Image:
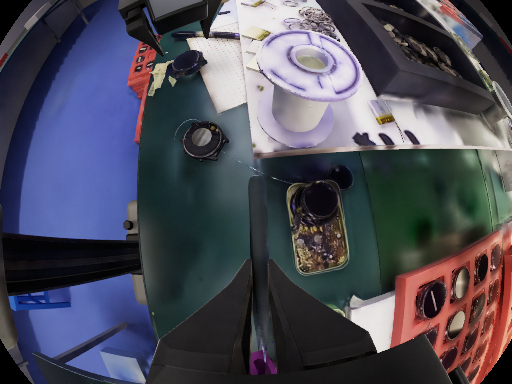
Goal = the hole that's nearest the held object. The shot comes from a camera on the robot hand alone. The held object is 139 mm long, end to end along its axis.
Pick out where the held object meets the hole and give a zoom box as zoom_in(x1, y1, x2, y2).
zoom_in(220, 284, 320, 384)
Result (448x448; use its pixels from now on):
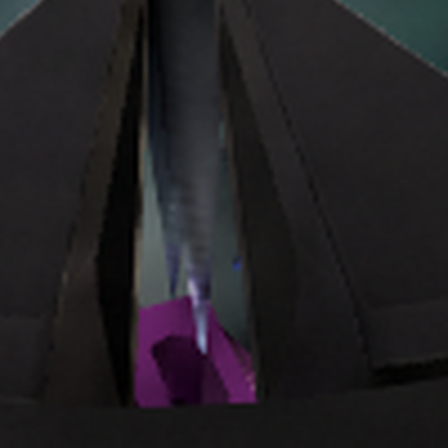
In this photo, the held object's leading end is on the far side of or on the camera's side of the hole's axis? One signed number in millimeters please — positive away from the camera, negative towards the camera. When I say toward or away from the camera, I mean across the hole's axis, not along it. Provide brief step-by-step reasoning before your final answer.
Leading end at (187, 323), hole at (189, 374)
Gap along the axis ≈ 2.1 mm
Pushed straight in, it lands at (187, 328)
Its miss has a component of 46.0 px away from the camera
Scale that way ≈ 4.65 px/mm
Offset = 46.0 / 4.65 = 9.9 mm
Answer: 9.9
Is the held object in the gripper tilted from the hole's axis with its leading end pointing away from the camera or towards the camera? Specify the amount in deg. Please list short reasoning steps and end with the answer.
Leading end at (187, 323)
50 mm back along its center line: (183, 139)
If it were straight, that would be at (188, 172)
The difference has a component of 35.0 px away from the camera
At about 5.29 px/mm, that's 35.0 / 5.29 = 6.6 mm
Its rear end leans asin(6.6 / 50) = 8° that way, so its leading end points towards the camera
Answer: 8° towards
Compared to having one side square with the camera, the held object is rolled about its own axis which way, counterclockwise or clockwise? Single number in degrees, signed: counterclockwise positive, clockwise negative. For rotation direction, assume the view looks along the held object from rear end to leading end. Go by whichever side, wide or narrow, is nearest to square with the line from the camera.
22
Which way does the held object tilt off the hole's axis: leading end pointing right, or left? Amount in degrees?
1° right
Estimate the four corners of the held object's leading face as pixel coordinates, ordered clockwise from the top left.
(170, 297), (175, 296), (206, 350), (200, 352)
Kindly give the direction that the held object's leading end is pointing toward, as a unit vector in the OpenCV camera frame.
[0.03, 0.99, 0.17]
